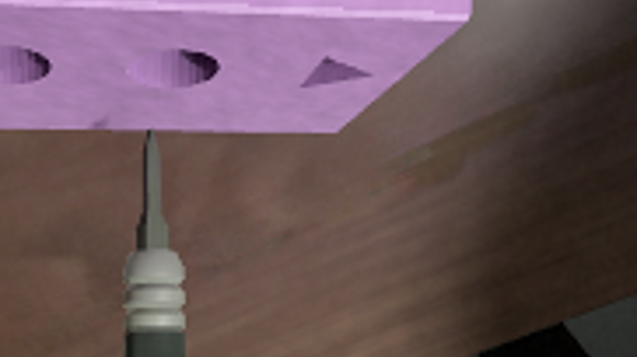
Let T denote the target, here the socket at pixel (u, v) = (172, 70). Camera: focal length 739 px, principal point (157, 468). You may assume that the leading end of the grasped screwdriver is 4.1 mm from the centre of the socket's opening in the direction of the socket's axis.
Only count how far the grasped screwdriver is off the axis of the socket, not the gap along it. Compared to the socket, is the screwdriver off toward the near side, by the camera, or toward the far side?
Toward the far side, 7.0 mm.
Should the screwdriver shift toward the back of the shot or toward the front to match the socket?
Toward the front
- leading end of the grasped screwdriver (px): (150, 129)
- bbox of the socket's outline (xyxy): [126, 50, 219, 88]
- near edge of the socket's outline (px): (173, 50)
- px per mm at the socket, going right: 8.8
